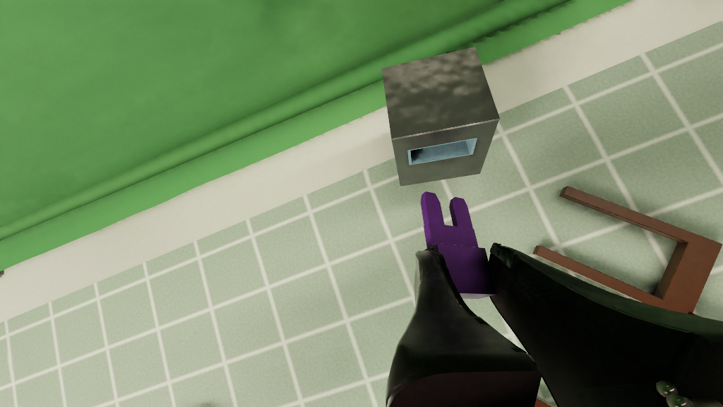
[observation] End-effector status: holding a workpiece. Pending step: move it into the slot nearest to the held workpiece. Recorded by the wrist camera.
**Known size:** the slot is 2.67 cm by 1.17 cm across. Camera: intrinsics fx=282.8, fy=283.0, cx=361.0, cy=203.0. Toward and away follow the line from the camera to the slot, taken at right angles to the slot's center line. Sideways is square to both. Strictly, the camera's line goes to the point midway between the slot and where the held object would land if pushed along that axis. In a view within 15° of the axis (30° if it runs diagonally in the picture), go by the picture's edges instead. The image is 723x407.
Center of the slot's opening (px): (441, 152)
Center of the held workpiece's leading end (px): (442, 196)
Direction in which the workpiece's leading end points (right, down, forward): [-0.04, -0.88, 0.46]
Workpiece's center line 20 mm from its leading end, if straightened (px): (451, 235)
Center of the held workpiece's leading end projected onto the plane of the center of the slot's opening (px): (438, 172)
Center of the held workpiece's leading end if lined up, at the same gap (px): (446, 178)
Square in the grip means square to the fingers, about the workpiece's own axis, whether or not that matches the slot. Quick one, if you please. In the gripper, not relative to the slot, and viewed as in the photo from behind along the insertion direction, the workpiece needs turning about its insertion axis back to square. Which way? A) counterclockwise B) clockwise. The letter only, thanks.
A
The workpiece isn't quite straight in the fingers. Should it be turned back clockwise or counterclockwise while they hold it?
It should be turned back counterclockwise, 21 degrees.
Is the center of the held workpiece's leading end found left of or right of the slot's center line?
Left
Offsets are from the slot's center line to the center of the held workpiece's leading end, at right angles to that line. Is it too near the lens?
No
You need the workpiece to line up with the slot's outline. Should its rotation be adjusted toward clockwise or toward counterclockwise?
It should be adjusted toward counterclockwise.
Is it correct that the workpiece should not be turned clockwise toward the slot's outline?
Yes
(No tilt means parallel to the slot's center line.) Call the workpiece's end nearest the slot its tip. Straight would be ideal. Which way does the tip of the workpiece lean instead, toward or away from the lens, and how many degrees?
Away from the lens, 4°
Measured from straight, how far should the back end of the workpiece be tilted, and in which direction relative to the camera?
4°, away from the camera
